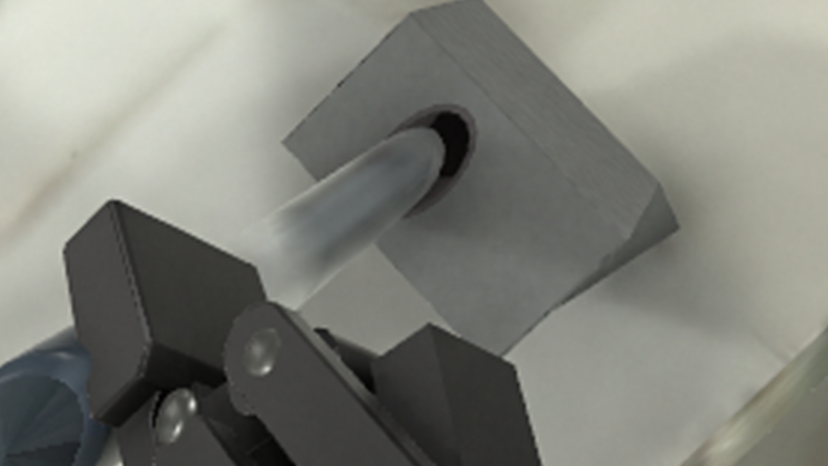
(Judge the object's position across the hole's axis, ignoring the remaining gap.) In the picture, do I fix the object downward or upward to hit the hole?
Fix it upward in the picture.

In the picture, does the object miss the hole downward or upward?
It misses downward in the picture.

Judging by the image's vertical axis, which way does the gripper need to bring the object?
Up

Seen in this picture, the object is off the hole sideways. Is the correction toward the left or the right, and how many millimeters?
Toward the right, 3 mm

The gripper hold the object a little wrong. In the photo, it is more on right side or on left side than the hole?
Left side
